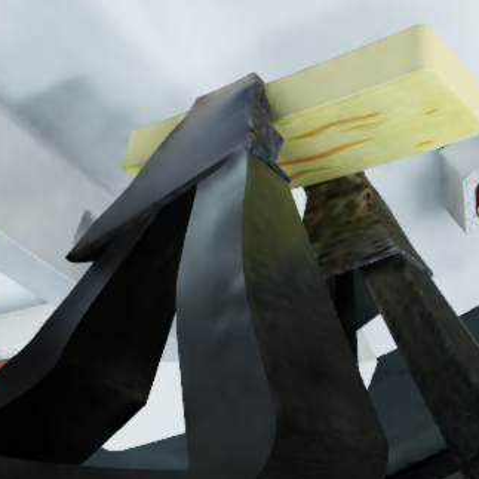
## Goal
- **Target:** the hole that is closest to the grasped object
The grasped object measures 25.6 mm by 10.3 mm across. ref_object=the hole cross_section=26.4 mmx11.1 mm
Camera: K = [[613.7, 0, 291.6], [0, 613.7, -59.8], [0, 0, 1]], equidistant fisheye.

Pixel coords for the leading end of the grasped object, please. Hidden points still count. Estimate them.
[161, 173]
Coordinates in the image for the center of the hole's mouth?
[114, 251]
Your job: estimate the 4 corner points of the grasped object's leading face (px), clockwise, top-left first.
[127, 131], [200, 175], [194, 211], [118, 170]
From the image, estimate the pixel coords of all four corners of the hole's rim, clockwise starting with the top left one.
[85, 208], [154, 256], [143, 290], [71, 243]
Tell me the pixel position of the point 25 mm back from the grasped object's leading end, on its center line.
[241, 151]
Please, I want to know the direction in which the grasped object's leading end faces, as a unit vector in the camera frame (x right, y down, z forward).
[-0.81, 0.41, 0.43]
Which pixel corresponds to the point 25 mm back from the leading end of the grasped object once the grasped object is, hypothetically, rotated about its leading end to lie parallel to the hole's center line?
[240, 152]
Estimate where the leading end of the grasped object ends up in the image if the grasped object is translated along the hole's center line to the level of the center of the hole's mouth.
[92, 189]
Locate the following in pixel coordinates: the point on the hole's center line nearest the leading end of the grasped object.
[187, 241]
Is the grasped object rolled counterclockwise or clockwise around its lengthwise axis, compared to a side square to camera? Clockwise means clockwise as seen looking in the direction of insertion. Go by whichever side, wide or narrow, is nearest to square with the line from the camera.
clockwise
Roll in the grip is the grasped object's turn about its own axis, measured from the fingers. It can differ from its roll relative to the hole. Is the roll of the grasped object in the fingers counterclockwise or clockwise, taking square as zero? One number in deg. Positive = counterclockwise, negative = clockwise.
6
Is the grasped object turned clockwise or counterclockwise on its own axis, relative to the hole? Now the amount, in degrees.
10° counterclockwise
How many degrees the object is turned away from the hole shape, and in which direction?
10° counterclockwise
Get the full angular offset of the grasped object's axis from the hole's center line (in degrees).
1
